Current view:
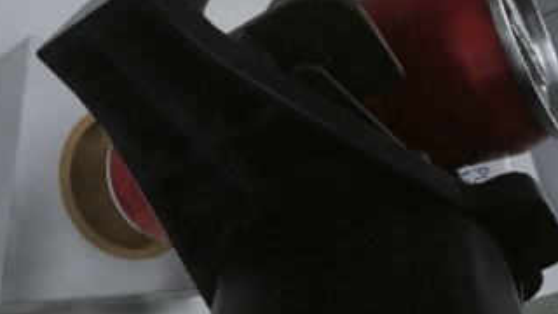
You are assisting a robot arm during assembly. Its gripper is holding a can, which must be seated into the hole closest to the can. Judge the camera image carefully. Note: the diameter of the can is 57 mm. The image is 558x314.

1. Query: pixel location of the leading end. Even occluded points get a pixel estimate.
[163, 173]

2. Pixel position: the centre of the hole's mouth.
[138, 177]

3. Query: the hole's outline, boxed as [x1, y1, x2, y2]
[70, 110, 193, 249]

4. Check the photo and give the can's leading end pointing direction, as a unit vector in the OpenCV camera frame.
[-0.82, 0.33, 0.46]

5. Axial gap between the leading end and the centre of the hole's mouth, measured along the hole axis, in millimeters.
22.2 mm

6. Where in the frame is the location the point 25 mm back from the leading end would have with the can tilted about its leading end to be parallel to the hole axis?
[207, 156]

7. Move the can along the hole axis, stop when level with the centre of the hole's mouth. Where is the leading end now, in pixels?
[128, 187]

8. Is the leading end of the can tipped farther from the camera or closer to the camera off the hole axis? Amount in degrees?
0°

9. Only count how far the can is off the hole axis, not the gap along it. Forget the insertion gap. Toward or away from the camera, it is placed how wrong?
Too much toward the camera

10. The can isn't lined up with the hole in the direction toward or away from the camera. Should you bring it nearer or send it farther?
Farther
